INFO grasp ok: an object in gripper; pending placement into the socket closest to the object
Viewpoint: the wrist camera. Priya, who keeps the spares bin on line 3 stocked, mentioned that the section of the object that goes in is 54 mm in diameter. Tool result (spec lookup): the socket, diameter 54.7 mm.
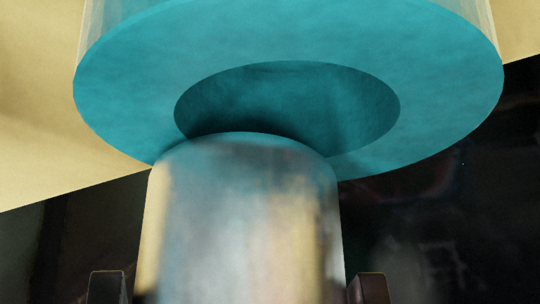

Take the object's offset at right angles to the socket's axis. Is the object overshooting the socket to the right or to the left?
left

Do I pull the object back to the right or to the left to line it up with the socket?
right

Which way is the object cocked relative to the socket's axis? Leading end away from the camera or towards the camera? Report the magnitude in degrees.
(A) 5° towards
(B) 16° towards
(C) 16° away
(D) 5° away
D

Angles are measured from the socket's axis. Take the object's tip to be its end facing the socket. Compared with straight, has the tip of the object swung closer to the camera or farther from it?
farther

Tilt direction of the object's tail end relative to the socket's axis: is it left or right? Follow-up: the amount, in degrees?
1° left

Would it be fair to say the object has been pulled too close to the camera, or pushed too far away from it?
pushed

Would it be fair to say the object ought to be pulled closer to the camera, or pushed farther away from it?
pulled
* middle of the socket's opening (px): x=286, y=121
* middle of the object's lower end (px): x=243, y=169
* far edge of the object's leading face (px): x=246, y=201
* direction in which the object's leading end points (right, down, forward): [0.00, -0.89, 0.46]
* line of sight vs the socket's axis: 64°
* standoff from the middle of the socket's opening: 2.5 mm
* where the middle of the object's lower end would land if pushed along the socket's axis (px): x=243, y=161
